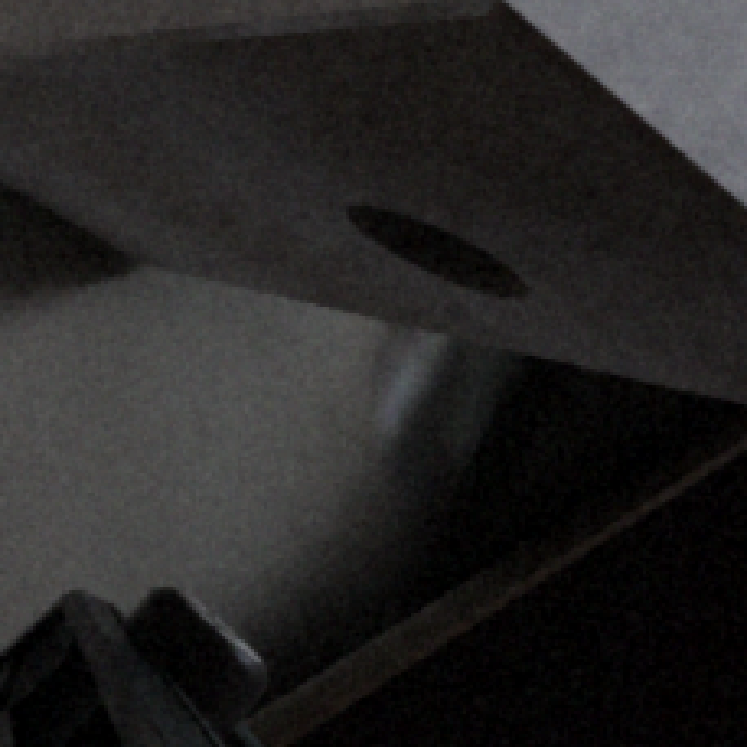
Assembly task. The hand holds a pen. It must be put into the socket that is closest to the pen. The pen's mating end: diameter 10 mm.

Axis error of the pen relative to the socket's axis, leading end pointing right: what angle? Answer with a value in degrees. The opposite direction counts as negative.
14
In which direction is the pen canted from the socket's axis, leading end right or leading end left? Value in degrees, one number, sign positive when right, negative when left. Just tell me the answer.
14
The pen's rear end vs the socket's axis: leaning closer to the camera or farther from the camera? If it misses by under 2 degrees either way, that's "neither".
neither
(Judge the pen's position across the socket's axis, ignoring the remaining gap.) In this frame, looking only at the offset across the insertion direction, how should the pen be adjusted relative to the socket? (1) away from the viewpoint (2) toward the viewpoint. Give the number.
1
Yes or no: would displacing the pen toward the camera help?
No
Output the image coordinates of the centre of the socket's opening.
(435, 252)
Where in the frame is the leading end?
(219, 625)
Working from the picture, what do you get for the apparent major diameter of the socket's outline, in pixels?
200 px
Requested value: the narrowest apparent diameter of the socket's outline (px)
44 px
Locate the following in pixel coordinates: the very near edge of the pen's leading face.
(216, 631)
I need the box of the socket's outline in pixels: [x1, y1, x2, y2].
[346, 204, 528, 298]
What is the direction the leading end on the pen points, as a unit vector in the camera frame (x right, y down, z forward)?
[0.64, -0.74, 0.18]
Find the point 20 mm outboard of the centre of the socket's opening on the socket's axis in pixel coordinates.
(314, 511)
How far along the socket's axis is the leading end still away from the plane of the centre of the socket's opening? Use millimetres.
29 mm
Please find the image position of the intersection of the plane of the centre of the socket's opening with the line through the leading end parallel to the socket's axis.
(407, 232)
